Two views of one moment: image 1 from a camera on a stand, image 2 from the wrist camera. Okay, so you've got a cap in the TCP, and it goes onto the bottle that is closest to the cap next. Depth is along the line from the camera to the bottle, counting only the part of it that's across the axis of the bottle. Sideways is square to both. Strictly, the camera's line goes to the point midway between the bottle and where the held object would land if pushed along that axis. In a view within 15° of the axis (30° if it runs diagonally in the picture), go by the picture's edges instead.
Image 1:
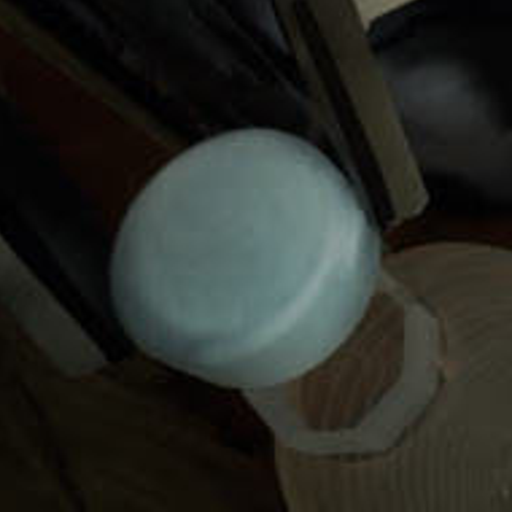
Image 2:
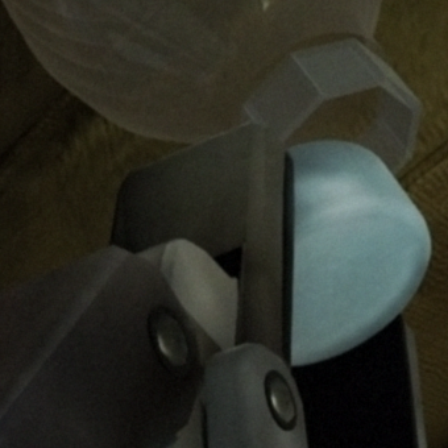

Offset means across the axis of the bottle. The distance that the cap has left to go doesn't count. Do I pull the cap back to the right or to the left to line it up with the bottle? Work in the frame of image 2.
right
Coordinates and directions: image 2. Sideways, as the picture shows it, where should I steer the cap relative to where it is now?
Further right
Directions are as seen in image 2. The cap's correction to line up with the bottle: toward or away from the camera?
Toward
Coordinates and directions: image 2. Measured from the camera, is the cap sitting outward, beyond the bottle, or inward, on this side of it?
Outward
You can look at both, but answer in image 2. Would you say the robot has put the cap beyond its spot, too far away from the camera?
Yes
